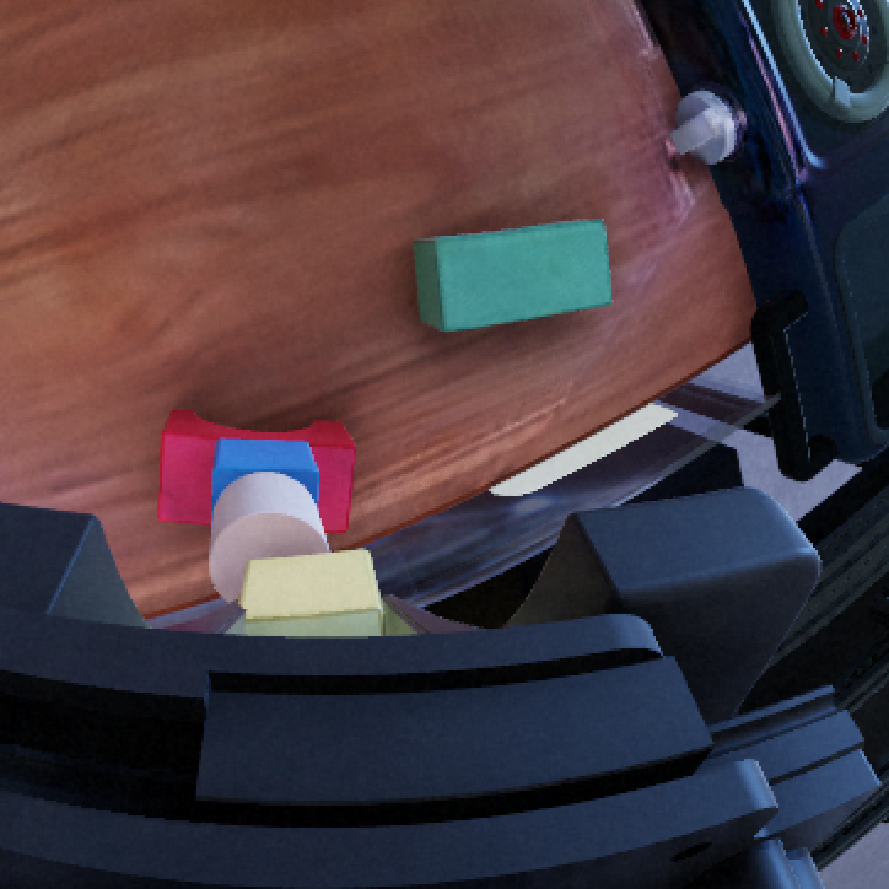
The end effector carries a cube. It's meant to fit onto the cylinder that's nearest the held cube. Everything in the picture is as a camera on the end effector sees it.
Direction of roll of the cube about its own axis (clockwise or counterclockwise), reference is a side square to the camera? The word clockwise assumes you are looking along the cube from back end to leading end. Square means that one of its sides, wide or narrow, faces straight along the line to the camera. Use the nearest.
Counterclockwise
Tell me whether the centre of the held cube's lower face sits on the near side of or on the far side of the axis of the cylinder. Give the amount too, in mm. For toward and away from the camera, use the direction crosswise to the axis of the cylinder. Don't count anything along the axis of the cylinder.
11.8 mm to the far side
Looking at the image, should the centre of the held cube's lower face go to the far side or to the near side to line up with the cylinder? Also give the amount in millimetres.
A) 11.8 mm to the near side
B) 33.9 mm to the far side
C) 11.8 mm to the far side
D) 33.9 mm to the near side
A
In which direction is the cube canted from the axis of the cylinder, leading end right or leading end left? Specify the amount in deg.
6° right
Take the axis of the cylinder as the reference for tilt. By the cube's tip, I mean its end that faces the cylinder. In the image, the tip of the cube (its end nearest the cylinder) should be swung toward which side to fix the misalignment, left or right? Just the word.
left
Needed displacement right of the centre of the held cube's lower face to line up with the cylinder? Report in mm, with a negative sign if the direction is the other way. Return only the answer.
-8.5
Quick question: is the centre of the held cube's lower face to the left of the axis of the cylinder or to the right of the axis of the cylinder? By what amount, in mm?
8.5 mm right
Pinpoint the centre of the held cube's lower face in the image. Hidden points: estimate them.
(314, 609)
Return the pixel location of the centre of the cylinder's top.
(270, 566)
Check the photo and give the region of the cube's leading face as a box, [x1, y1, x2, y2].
[243, 545, 382, 665]
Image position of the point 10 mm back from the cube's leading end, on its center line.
(314, 630)
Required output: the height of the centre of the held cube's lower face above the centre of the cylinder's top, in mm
3.0
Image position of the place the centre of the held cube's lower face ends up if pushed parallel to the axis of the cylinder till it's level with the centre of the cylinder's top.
(313, 603)
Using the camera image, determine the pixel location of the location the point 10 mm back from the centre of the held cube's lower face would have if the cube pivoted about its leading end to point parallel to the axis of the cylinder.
(319, 630)
